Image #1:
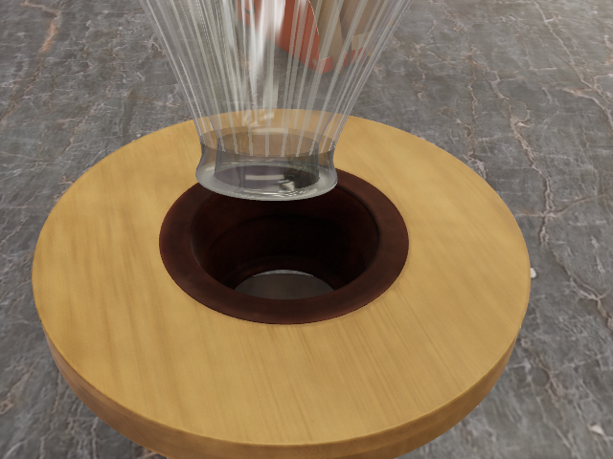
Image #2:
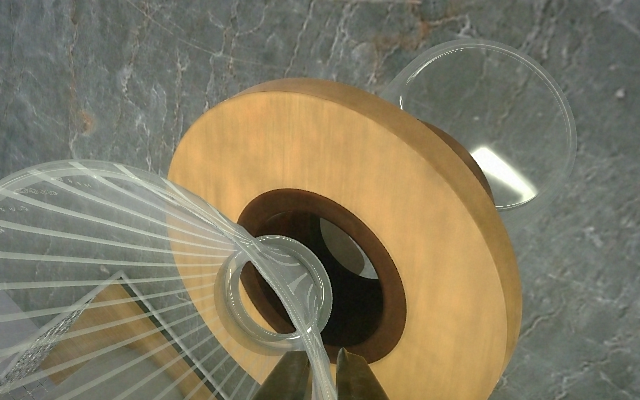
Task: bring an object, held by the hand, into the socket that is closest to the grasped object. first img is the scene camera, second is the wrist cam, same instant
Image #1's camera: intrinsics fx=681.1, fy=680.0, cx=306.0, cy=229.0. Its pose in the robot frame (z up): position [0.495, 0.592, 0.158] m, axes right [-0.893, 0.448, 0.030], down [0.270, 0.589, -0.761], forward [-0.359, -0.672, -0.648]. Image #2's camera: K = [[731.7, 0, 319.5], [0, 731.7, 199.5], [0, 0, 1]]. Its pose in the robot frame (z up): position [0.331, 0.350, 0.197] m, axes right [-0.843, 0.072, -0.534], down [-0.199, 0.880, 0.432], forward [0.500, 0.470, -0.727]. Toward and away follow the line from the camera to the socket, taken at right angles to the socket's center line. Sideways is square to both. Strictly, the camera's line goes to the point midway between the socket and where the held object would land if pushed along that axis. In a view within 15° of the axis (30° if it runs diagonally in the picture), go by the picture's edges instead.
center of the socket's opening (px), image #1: [284, 230]
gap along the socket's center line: 13.5 mm
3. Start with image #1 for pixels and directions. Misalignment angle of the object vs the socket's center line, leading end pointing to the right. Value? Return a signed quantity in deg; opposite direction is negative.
-2
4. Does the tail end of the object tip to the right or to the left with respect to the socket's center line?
right
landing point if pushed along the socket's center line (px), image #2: [305, 267]
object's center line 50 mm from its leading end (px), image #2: [185, 355]
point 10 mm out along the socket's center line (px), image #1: [285, 199]
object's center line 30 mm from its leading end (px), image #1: [271, 52]
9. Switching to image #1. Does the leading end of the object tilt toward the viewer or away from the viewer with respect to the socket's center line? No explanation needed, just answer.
toward
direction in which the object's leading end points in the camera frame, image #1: [-0.05, 0.94, 0.34]
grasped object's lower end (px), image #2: [279, 290]
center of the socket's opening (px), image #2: [314, 281]
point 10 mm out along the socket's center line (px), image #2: [295, 298]
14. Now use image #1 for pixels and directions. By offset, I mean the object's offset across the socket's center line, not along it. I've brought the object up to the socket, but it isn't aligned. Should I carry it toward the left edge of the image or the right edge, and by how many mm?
The right edge, 4.4 mm
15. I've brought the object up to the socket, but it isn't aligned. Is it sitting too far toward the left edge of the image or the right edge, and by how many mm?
The left edge, 4.4 mm
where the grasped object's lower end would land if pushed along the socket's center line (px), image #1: [267, 224]
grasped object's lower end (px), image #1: [266, 180]
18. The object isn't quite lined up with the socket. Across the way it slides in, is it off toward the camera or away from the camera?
away
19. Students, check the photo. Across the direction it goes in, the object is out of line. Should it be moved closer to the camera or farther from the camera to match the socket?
Closer
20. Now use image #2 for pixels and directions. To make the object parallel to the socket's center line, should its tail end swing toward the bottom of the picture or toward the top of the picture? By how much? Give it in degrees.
down, 4°
